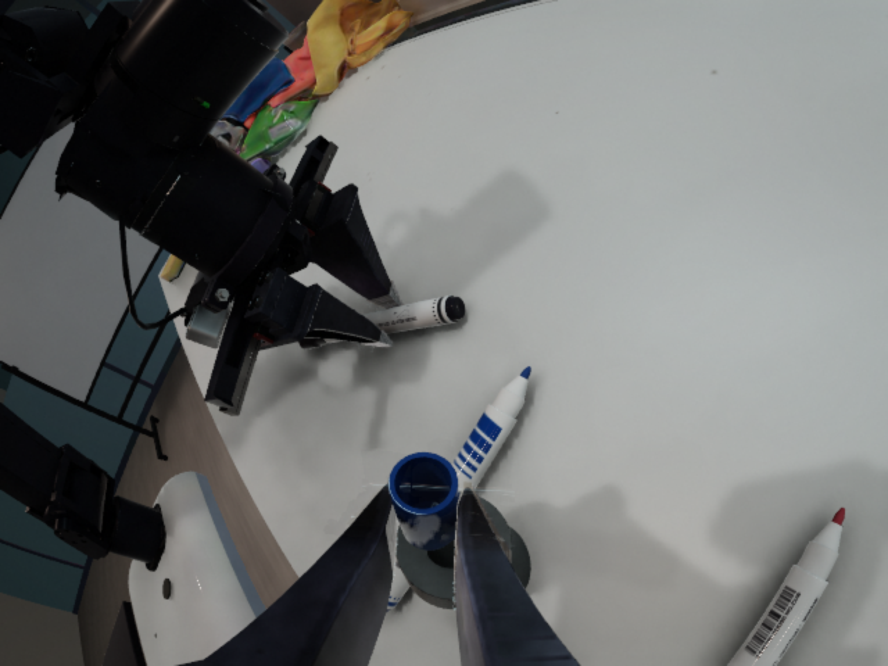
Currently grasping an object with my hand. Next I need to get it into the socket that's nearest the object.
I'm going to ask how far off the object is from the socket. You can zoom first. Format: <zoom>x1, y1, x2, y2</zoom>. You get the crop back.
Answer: <zoom>330, 440, 520, 630</zoom>
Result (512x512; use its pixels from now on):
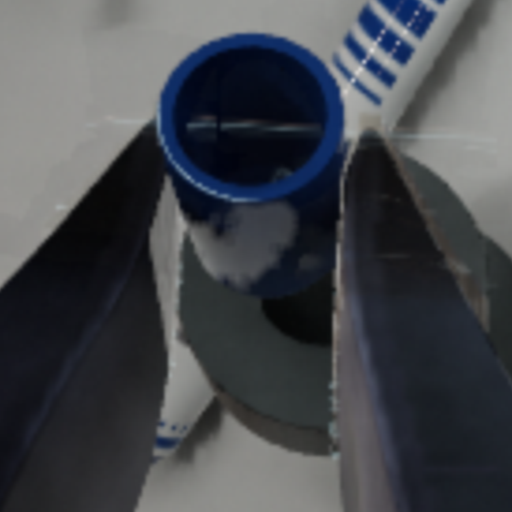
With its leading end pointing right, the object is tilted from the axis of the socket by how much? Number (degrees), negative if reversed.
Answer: 0
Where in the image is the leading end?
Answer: [276, 230]
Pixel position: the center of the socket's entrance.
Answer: [332, 279]
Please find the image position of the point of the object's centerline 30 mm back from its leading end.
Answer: [260, 116]
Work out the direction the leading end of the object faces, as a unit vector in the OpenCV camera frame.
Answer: [0.02, 0.68, 0.74]
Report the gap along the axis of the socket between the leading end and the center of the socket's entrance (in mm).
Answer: 20 mm
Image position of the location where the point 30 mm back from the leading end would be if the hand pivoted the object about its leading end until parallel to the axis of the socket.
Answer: [260, 117]
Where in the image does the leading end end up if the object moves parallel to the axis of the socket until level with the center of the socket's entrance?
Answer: [283, 280]
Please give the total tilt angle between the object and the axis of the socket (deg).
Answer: 0 degrees
